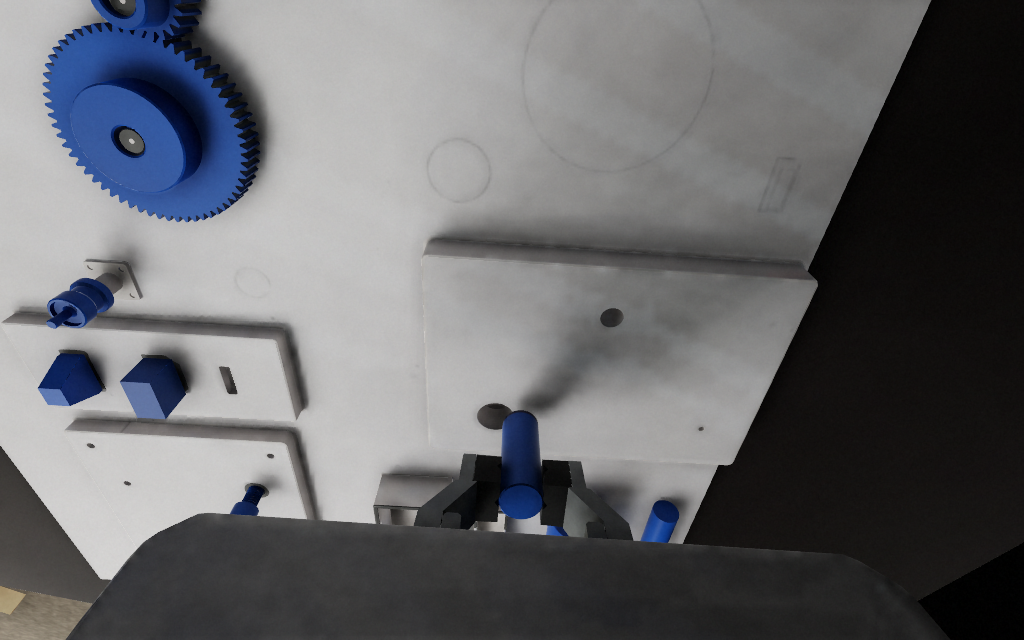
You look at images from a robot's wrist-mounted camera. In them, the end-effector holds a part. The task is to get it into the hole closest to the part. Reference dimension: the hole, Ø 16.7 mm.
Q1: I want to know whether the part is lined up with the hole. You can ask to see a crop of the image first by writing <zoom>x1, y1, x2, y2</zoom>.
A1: <zoom>430, 340, 630, 540</zoom>
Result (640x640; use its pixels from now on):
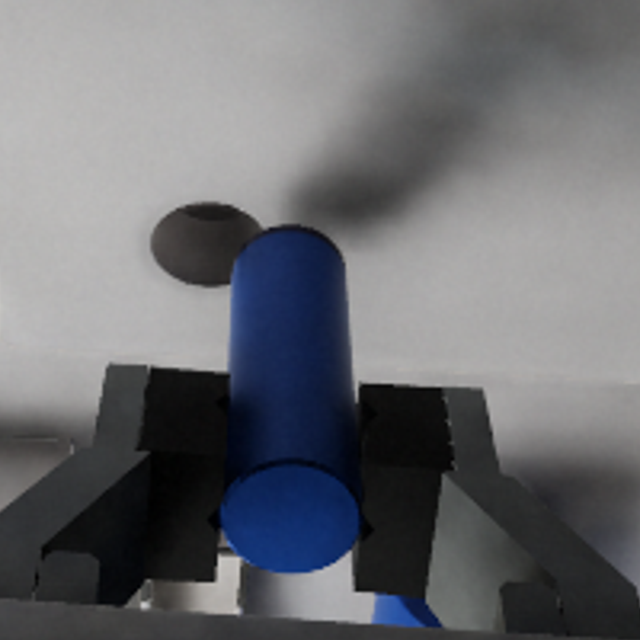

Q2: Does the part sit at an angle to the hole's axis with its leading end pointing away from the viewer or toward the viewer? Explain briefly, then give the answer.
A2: Leading end at (289, 272)
30 mm back along its center line: (290, 409)
If it were straight, that would be at (289, 452)
The difference has a component of 37.3 px toward the viewer
At about 5.36 px/mm, that's 37.3 / 5.36 = 7.0 mm
Its rear end leans asin(7.0 / 30) = 13° that way, so its leading end points away from the viewer
Final answer: Away

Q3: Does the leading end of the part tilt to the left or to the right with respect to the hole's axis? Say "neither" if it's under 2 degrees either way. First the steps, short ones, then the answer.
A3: Leading end at (289, 272)
30 mm back along its center line: (290, 409)
If it were straight, that would be at (289, 452)
The difference has a component of 0.9 px to the left
At about 8.22 px/mm, that's 0.9 / 8.22 = 0.1 mm
Its rear end leans asin(0.1 / 30) = 0° that way
Final answer: neither

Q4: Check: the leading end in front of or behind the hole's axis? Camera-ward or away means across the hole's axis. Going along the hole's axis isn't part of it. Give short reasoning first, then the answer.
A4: Leading end at (289, 272), hole at (209, 246)
Gap along the axis ≈ 8.4 mm
Pushed straight in, it lands at (289, 228)
Its miss has a component of 19.6 px toward the viewer
Scale that way ≈ 5.02 px/mm
Offset = 19.6 / 5.02 = 3.9 mm
Final answer: In front

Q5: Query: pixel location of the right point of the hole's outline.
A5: (268, 247)

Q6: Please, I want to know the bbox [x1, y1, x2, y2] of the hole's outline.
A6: [151, 203, 267, 286]

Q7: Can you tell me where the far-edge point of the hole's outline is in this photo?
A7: (209, 287)

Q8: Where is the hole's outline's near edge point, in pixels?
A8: (209, 203)

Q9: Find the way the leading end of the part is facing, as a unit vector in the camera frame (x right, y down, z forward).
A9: [0.01, -0.35, 0.94]
